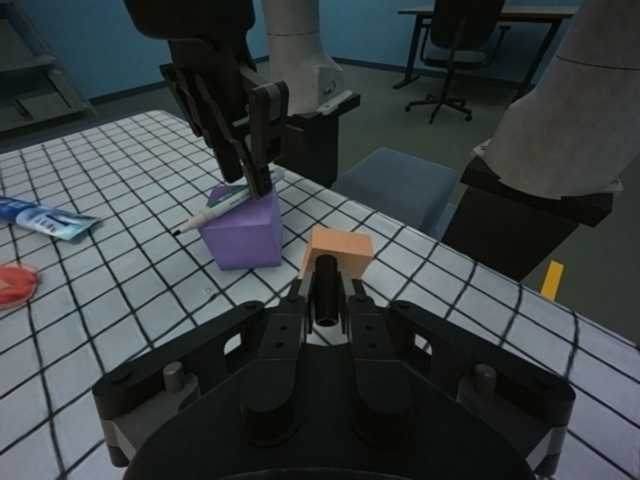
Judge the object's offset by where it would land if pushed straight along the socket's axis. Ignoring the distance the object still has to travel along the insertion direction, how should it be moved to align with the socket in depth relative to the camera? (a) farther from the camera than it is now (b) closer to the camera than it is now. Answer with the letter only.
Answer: a
